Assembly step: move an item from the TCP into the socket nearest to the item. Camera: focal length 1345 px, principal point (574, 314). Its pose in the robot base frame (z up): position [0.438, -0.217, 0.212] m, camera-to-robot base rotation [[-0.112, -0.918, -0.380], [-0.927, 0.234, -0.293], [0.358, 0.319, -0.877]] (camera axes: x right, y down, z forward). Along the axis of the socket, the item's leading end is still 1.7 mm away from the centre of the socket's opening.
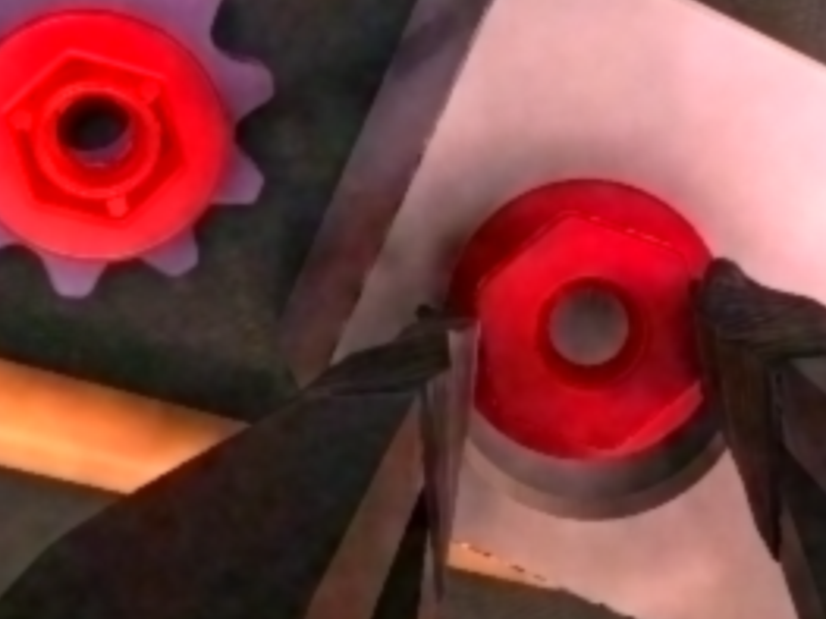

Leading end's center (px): (586, 320)
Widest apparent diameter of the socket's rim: 314 px
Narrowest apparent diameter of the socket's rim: 302 px
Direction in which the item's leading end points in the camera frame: [-0.03, -0.11, 0.99]
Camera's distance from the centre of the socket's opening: 16.8 cm
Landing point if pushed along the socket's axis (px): (585, 317)
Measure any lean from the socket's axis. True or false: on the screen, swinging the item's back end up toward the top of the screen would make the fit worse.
True
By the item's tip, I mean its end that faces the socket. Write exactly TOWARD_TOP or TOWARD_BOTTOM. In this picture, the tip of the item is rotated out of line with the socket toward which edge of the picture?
TOWARD_BOTTOM
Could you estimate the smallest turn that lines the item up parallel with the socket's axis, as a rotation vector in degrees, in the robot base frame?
[-1, -6, 2]
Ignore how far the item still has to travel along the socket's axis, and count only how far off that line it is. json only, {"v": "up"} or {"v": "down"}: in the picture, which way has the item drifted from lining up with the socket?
{"v": "up"}
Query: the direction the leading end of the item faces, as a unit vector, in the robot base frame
[-0.27, -0.29, -0.92]
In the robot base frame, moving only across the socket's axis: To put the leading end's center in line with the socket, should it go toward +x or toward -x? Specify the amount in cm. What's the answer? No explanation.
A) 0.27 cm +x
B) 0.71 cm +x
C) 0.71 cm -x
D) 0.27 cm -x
C
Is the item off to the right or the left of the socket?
It's off to the left.
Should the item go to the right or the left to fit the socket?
It should go to the right.
